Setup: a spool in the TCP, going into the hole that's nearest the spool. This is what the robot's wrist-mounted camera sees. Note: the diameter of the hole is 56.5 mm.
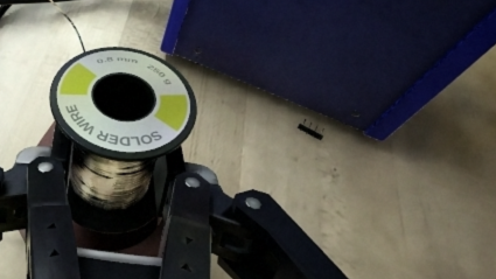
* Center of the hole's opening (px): (106, 187)
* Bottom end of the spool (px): (109, 176)
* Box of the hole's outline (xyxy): [45, 133, 167, 251]
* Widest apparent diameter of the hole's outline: 123 px
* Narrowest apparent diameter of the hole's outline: 116 px
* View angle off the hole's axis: 24°
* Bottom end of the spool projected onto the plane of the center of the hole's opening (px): (108, 180)
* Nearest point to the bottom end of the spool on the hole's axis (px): (107, 183)
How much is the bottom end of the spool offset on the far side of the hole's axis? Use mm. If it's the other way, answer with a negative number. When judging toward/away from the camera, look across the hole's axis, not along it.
+3.5
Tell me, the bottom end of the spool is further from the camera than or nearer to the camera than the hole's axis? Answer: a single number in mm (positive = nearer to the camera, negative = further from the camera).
-3.5
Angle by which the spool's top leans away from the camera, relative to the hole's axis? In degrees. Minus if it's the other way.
+8
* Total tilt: 8°
